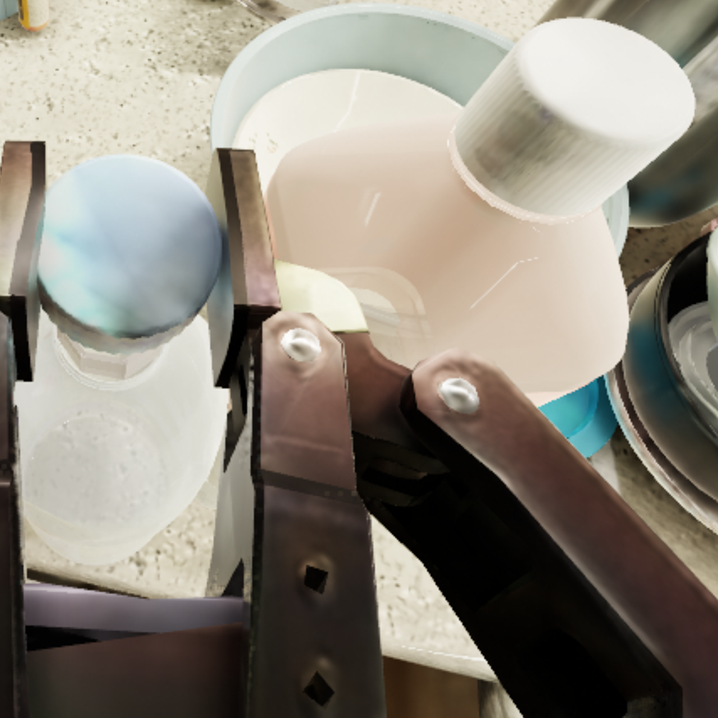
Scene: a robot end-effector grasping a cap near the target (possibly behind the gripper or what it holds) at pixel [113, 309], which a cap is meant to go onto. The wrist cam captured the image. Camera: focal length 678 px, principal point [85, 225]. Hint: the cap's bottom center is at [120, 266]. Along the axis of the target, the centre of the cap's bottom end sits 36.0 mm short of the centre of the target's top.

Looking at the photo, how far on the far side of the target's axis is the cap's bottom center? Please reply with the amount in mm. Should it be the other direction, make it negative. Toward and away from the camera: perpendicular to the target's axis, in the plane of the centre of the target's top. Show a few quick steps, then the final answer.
Bottom at [120, 266], target at [113, 309]
Gap along the axis ≈ 36.0 mm
Pushed straight on, it lands at [112, 335]
Its miss has a component of 26.2 px to the near side
Scale that way ≈ 4.07 px/mm
Offset = 26.2 / 4.07 = 6.4 mm
So: -6.4

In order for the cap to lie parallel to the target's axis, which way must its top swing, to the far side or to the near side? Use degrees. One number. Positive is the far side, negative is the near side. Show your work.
If it were straight, the cap would be seen about 26° from end-on
It's seen about 17° from end-on
Its top leans 26 - 17 = 9° to the near side, so its bottom points to the far side
So: 9
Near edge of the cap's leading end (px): [110, 355]
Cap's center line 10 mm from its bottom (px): [123, 248]
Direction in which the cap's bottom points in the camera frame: [-0.01, 0.35, 0.94]
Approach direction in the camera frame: [-0.01, 0.50, 0.87]
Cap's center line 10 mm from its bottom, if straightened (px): [123, 239]
